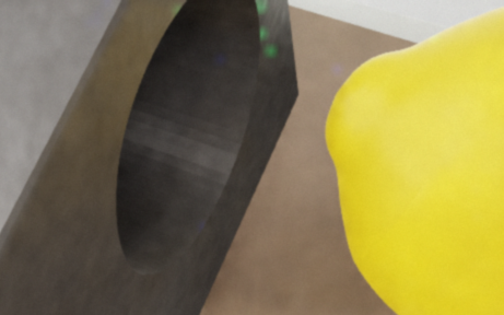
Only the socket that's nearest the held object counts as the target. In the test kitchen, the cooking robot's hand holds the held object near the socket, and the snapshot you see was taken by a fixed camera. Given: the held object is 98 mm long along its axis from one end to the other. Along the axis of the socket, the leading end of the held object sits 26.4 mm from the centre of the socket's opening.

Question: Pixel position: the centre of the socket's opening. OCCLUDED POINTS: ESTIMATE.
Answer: (197, 136)

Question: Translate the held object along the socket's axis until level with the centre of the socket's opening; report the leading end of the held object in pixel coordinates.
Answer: (210, 57)

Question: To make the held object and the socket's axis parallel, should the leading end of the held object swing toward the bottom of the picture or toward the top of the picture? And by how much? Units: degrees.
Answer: down, 11 degrees

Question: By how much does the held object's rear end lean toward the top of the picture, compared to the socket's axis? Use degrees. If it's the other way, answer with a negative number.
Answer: -11

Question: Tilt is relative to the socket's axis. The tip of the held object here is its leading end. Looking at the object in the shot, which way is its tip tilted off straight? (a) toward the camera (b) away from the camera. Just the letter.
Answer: a

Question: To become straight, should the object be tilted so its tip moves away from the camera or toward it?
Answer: It should be tilted so its tip moves away from the camera.

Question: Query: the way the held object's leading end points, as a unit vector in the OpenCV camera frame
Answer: [-0.84, -0.51, 0.20]

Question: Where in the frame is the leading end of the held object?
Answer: (336, 93)

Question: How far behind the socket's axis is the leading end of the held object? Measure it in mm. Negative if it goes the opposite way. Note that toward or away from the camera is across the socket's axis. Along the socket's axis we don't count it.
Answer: -6

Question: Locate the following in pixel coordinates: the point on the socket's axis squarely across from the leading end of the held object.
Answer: (313, 174)

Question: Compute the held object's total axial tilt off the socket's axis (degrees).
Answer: 14 degrees
